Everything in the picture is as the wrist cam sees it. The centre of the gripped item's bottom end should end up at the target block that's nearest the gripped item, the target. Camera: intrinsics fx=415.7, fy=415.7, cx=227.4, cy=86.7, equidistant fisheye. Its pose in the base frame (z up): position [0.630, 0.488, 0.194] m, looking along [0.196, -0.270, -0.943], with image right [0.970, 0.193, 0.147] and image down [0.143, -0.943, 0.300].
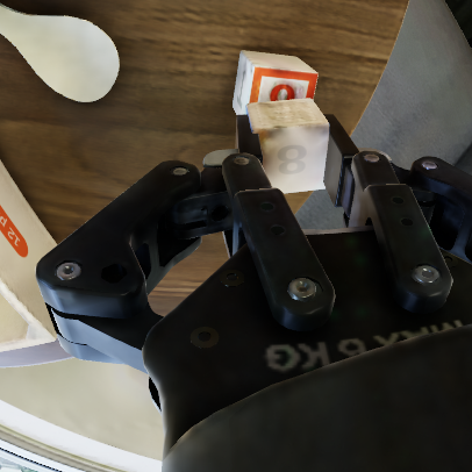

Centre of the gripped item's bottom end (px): [279, 130]
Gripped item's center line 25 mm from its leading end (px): [289, 157]
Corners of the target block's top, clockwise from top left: [253, 65], [319, 72], [306, 135], [243, 131]
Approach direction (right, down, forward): [-0.15, -0.30, 0.94]
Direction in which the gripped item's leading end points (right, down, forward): [-0.04, -0.32, 0.95]
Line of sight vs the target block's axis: 25°
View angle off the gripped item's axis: 26°
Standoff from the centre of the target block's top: 3 mm
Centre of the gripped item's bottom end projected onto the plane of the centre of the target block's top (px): [277, 127]

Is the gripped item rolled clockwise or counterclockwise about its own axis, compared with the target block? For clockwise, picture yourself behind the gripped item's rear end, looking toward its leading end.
Counterclockwise

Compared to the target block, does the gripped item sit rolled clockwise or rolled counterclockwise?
Counterclockwise

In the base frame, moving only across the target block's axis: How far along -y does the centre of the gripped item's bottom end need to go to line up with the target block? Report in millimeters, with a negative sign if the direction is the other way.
-12

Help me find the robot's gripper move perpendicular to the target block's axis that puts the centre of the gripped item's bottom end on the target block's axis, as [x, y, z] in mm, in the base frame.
[-1.1, 12.0, 0.0]

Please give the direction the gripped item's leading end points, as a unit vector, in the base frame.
[0.10, 0.03, -0.99]

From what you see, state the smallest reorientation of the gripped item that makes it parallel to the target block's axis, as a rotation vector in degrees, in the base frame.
[-2, 6, 0]

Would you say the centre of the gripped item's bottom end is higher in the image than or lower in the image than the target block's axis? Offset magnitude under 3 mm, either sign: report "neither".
Lower

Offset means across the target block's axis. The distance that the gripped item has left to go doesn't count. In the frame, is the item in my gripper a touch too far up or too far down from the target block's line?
down

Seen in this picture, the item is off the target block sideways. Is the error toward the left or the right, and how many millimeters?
Toward the left, 1 mm

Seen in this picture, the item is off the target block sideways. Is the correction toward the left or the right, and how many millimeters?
Toward the right, 1 mm

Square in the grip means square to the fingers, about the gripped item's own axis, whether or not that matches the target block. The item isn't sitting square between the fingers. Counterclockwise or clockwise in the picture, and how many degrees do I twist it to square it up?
Clockwise, 5°

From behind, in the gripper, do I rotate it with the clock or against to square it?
with

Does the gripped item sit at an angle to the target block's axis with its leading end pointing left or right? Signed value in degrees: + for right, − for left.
6

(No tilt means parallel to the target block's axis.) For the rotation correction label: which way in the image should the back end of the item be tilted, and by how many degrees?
Right, 6°

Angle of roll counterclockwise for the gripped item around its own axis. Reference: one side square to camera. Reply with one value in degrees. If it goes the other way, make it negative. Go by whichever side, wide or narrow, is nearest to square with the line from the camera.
-17
